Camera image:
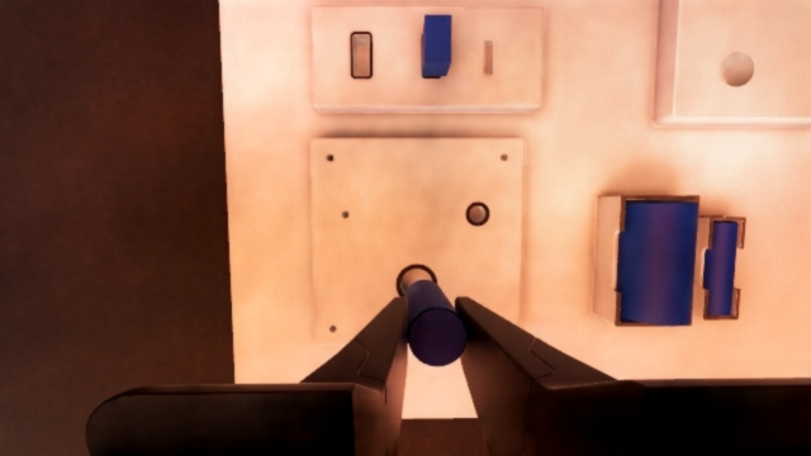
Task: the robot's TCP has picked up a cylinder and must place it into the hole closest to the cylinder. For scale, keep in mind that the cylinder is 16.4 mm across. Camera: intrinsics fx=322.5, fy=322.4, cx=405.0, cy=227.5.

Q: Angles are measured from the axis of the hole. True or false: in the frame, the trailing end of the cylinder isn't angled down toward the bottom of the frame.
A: True

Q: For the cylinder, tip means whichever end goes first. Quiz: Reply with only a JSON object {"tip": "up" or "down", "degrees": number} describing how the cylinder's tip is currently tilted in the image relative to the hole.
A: {"tip": "down", "degrees": 4}

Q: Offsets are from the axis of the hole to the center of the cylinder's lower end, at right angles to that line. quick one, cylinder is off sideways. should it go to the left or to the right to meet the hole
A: to the left

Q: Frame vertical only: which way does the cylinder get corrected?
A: Toward the bottom

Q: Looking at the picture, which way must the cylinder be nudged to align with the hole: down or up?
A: Down
